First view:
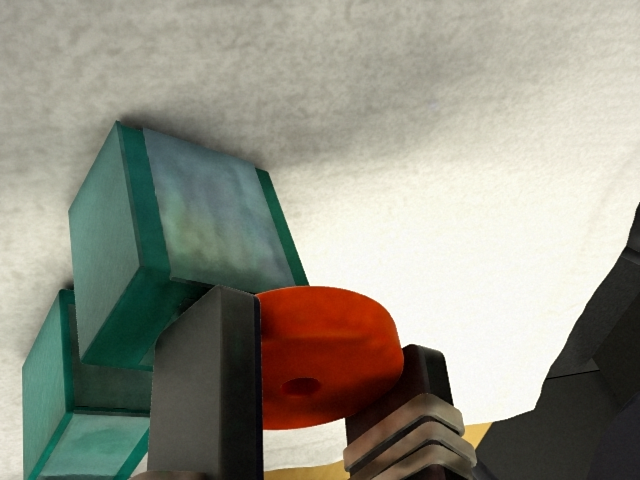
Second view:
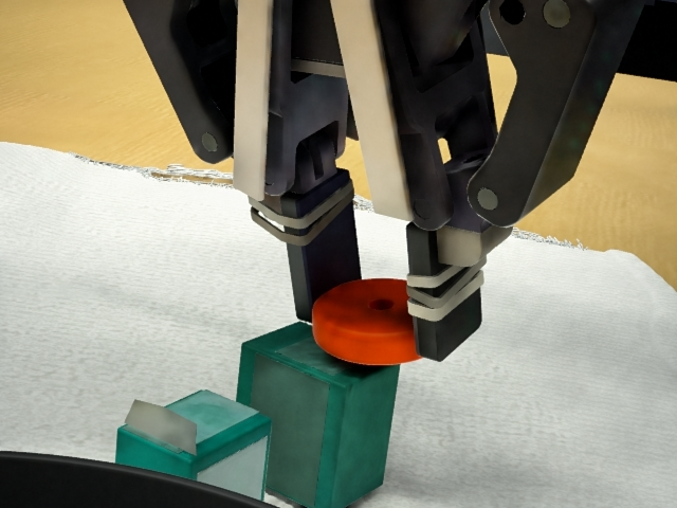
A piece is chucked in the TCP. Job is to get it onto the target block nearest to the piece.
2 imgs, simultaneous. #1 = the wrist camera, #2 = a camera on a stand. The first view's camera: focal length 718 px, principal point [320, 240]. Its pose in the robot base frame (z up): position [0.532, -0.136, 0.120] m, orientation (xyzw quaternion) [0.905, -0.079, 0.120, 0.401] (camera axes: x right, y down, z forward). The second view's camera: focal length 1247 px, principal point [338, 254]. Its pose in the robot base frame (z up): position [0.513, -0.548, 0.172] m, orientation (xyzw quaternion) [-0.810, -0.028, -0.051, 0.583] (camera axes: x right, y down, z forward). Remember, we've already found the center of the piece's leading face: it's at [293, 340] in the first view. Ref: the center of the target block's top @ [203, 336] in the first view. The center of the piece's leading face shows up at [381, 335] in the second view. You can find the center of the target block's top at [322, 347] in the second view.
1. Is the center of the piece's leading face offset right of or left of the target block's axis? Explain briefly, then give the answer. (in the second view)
Leading end at [381, 335], target block at [322, 347]
Gap along the axis ≈ 5.5 mm
Pushed straight on, it lands at [378, 354]
Its miss has a component of 56.8 px right
Scale that way ≈ 3.75 px/mm
Offset = 56.8 / 3.75 = 15.1 mm
So: Right

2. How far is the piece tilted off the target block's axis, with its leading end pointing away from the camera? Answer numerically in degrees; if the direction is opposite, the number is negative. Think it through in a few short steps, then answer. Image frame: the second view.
Leading end at [381, 335]
10 mm back along its center line: [381, 301]
If it were straight, that would be at [386, 300]
The difference has a component of 1.1 px toward the camera
At about 1.32 px/mm, that's 1.1 / 1.32 = 0.8 mm
Its rear end leans asin(0.8 / 10) = 5° that way, so its leading end points away from the camera
So: 5

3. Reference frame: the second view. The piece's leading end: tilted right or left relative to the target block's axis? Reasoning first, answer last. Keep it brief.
Leading end at [381, 335]
10 mm back along its center line: [381, 301]
If it were straight, that would be at [386, 300]
The difference has a component of 5.2 px left
At about 3.81 px/mm, that's 5.2 / 3.81 = 1.4 mm
Its rear end leans asin(1.4 / 10) = 8° that way, so its leading end points right
So: Right

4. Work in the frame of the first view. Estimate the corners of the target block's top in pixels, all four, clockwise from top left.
[143, 270], [320, 305], [249, 387], [80, 369]

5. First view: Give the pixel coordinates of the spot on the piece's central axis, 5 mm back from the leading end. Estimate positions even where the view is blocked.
[297, 365]

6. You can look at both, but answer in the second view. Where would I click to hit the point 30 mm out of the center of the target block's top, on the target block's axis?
[335, 241]

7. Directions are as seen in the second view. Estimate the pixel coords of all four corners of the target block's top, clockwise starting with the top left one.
[241, 339], [301, 317], [402, 356], [345, 382]

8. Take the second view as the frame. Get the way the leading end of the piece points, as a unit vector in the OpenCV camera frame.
[0.02, 0.92, 0.39]

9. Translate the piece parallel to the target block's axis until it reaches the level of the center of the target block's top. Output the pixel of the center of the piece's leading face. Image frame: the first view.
[285, 316]

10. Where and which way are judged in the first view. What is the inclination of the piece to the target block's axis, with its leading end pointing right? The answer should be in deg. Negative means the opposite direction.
8
